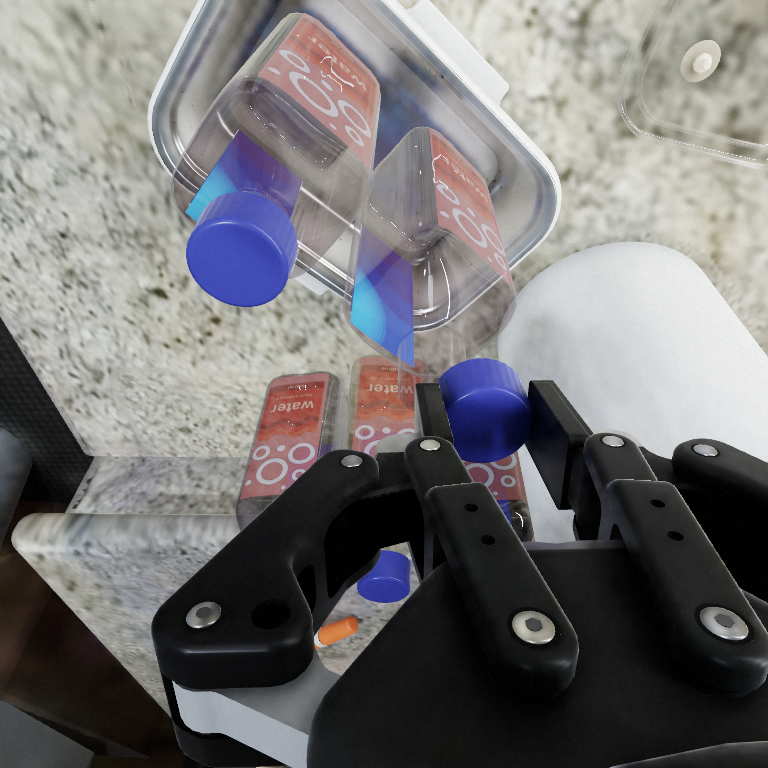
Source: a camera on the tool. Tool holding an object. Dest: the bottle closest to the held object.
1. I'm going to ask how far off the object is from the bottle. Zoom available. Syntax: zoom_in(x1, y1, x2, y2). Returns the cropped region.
zoom_in(340, 260, 630, 550)
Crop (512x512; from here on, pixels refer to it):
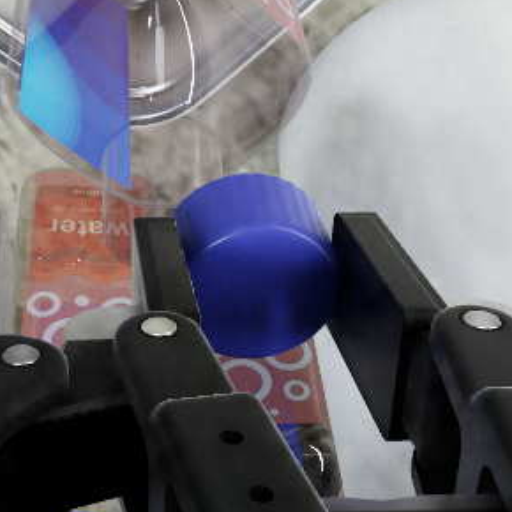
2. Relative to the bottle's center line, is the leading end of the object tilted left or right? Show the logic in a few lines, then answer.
Leading end at (242, 244)
10 mm back along its center line: (251, 274)
If it were straight, that would be at (247, 282)
The difference has a component of 3.8 px right
At about 5.59 px/mm, that's 3.8 / 5.59 = 0.7 mm
Its rear end leans asin(0.7 / 10) = 4° that way, so its leading end points left
=> Left
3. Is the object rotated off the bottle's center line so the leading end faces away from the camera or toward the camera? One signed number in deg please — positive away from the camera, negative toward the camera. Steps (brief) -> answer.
If it were straight, the object would be seen about 45° from end-on
It's seen about 35° from end-on
Its rear end leans 45 - 35 = 10° toward the camera, so its leading end points away from the camera
=> 10
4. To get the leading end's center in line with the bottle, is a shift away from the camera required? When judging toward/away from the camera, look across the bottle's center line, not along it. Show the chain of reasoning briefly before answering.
Leading end at (242, 244), bottle at (165, 229)
Gap along the axis ≈ 10.3 mm
Pushed straight on, it lands at (237, 207)
Its miss has a component of 15.2 px toward the camera
Scale that way ≈ 3.66 px/mm
Offset = 15.2 / 3.66 = 4.2 mm
=> Yes
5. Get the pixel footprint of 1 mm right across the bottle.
5.0
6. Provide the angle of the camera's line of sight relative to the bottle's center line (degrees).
44
